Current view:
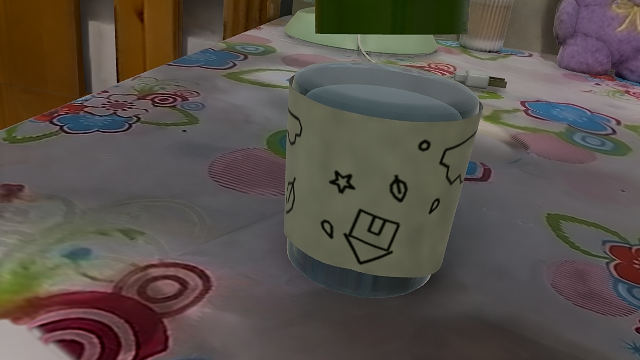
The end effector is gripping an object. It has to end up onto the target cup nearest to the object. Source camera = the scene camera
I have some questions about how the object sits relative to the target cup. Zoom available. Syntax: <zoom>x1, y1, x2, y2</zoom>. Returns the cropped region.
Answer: <zoom>230, 0, 520, 290</zoom>
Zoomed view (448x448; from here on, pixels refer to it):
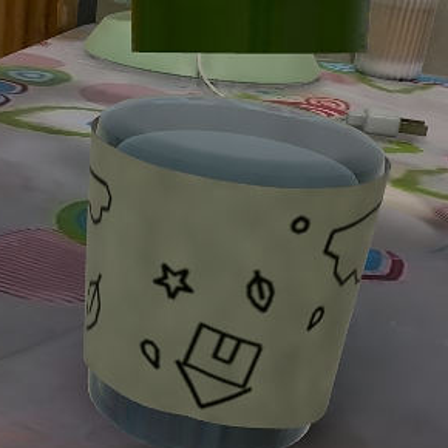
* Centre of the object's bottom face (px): [247, 52]
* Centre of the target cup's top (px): [242, 125]
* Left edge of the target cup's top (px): [104, 106]
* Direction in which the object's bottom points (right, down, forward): [0.00, 0.97, 0.26]
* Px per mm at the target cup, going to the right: 4.4
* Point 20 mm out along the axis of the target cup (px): [256, 35]
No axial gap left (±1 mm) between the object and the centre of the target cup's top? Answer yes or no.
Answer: No
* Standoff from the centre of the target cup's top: 15.7 mm
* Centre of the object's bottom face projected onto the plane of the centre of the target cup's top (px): [237, 121]
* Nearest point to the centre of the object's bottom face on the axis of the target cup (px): [253, 55]
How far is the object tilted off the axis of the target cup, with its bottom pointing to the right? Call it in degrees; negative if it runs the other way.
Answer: 7
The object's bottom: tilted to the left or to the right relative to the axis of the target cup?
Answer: Right
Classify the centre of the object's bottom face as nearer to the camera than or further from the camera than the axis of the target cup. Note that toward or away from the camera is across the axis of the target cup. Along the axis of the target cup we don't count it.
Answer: Further
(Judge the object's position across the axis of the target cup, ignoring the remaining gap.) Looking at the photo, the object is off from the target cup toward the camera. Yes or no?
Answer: No
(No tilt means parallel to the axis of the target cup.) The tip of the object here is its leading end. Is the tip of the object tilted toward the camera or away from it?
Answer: toward
